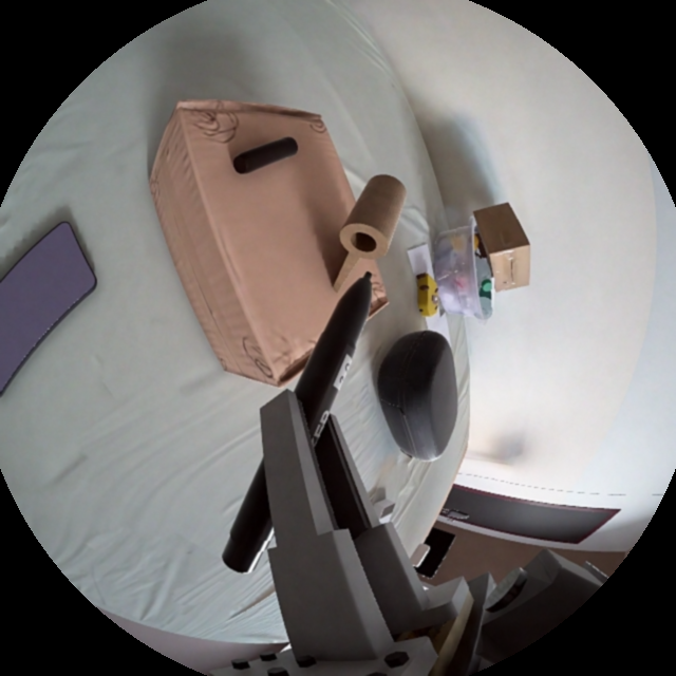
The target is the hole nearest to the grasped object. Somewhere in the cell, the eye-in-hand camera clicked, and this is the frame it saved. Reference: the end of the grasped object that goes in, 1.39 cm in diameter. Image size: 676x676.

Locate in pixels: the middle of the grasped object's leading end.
[369, 271]
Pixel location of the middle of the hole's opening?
[363, 242]
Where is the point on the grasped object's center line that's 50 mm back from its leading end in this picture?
[325, 369]
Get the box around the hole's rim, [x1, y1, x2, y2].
[350, 232, 376, 252]
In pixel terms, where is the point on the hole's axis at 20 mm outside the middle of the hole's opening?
[351, 269]
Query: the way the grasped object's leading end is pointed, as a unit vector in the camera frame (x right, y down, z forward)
[0.38, -0.85, 0.37]
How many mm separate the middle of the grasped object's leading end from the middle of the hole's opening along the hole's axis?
23.1 mm
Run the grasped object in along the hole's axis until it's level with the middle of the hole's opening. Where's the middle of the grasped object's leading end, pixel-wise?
[382, 238]
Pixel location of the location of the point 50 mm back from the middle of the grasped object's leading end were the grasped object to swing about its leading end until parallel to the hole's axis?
[330, 372]
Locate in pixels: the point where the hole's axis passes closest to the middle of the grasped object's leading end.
[349, 274]
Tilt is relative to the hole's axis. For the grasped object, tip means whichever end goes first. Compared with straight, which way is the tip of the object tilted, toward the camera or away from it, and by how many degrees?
Away from the camera, 3°
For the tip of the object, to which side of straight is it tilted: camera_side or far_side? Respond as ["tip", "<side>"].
["tip", "far_side"]
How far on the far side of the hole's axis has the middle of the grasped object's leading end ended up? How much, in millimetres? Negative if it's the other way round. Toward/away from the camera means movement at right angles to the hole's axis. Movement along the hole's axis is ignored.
-8.7
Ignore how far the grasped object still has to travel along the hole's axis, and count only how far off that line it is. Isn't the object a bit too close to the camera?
Yes
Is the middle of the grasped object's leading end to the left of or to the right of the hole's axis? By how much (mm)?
right, 8.5 mm
